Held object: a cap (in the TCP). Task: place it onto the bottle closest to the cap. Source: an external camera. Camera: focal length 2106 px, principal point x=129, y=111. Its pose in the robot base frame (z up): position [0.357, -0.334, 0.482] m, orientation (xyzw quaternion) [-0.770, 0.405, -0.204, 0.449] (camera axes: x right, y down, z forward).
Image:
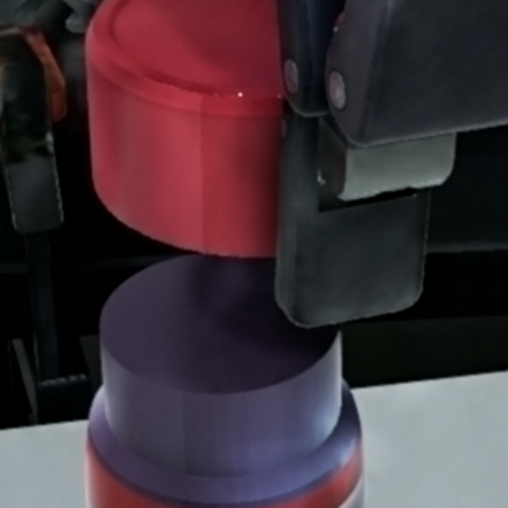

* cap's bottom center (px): x=252, y=174
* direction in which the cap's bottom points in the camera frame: [0.03, 0.88, 0.47]
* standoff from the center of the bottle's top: 36.0 mm
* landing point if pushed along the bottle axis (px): x=256, y=352

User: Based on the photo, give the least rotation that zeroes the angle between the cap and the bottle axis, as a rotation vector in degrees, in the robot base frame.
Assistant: [1, -3, 0]

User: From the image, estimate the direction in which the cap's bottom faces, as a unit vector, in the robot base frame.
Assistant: [-0.05, -0.01, -1.00]

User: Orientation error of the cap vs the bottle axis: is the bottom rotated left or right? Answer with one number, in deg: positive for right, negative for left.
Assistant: -1

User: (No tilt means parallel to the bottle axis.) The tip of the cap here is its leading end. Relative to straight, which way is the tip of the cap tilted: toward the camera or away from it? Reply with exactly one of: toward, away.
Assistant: toward

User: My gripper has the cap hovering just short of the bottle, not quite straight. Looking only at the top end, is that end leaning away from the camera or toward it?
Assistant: Away from the camera.

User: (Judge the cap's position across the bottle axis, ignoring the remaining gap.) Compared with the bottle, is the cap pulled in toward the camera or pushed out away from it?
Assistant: Pulled in

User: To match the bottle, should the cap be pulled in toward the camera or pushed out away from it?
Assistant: Pushed out

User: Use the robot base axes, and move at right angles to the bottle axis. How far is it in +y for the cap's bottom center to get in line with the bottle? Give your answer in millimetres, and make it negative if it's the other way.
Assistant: 10.7
